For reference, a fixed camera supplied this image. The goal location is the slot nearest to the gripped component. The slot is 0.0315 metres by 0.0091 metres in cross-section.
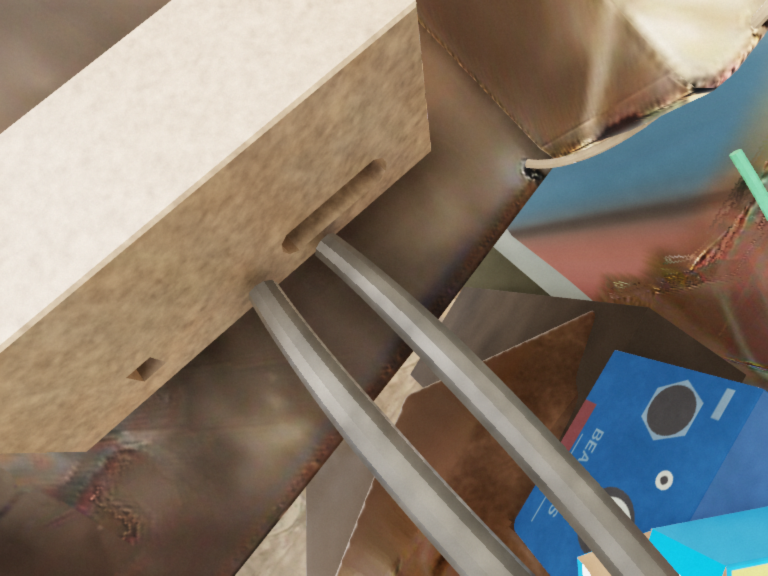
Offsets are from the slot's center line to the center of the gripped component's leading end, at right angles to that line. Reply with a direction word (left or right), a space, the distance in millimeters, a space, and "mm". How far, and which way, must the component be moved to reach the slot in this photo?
right 16 mm
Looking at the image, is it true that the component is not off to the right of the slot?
Yes
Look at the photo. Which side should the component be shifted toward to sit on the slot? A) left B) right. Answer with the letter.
B
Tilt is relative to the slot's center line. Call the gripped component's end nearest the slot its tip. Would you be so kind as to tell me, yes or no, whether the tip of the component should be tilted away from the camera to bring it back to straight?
No
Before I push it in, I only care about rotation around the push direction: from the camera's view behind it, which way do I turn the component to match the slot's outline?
Counterclockwise
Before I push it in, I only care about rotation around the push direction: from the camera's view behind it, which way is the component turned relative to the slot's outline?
Clockwise
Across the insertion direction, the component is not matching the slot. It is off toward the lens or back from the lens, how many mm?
Back from the lens, 3 mm.
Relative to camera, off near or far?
Far
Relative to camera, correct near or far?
Near
